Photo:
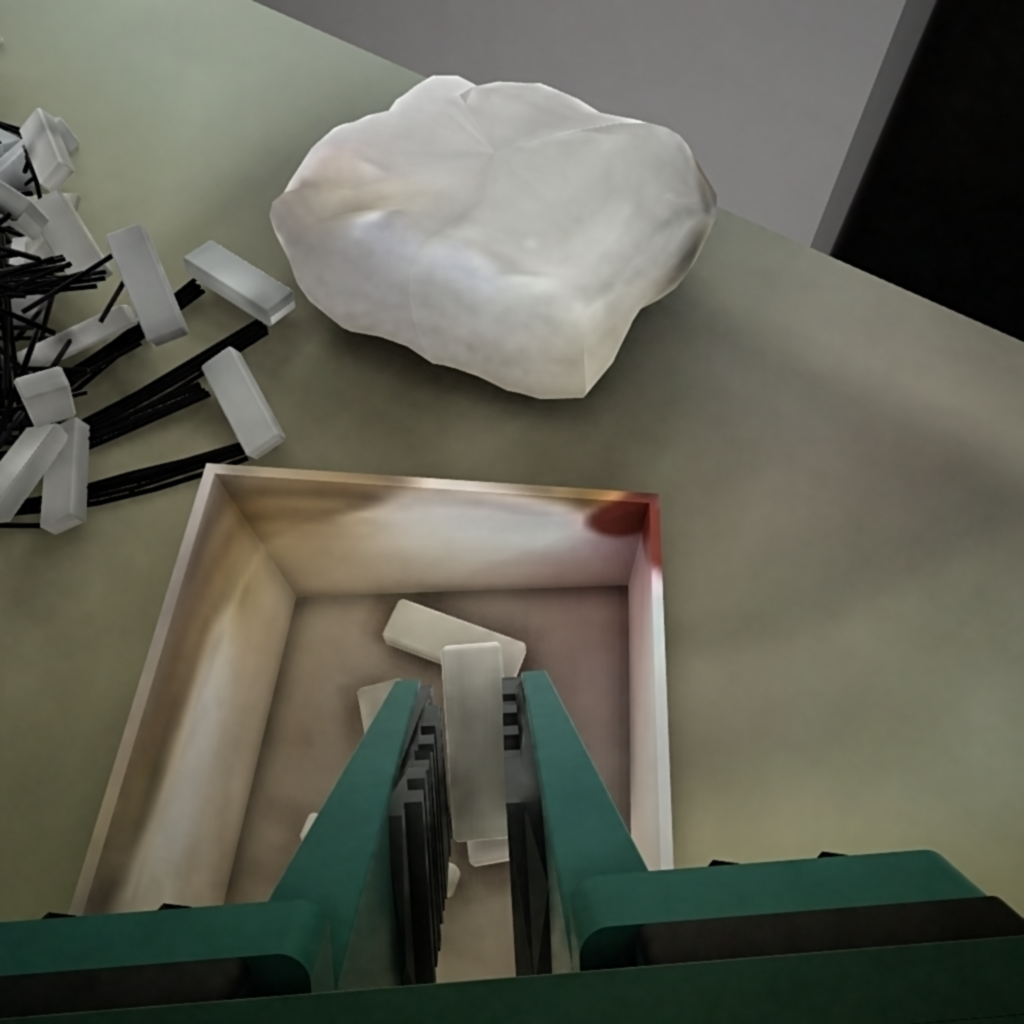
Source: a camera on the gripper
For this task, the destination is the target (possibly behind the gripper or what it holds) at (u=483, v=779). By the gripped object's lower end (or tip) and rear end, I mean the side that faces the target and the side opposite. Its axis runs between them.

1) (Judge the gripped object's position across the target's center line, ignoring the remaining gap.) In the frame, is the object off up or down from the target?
up
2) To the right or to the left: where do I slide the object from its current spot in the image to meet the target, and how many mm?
To the left, 0.9 mm
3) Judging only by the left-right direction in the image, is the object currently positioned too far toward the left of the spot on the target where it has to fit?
No
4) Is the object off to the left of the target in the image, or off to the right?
It's off to the right.
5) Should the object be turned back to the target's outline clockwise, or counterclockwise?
counterclockwise
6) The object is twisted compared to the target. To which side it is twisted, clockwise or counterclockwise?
Clockwise
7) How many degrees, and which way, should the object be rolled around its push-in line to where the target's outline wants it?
5° counterclockwise.
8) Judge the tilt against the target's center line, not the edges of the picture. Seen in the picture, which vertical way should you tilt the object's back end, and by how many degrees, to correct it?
Up, 22°
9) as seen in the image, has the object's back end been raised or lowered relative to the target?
it's been lowered.
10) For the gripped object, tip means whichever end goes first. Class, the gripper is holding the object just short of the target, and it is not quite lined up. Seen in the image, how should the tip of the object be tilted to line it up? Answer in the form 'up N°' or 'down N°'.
down 22°
